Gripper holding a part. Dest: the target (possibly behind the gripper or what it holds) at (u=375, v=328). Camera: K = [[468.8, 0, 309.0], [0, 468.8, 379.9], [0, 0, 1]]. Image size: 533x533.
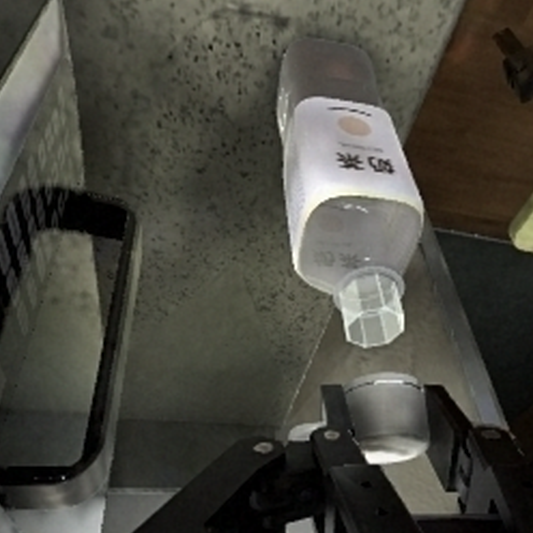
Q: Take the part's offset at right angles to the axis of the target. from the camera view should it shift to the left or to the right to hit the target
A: to the right
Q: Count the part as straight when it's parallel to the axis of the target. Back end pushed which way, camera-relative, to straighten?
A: Toward the camera.
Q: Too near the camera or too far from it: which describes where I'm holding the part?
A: Too near the camera.
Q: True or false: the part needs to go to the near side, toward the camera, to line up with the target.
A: False
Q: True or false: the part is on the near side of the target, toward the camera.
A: True
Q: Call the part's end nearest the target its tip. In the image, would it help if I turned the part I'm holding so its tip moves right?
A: No
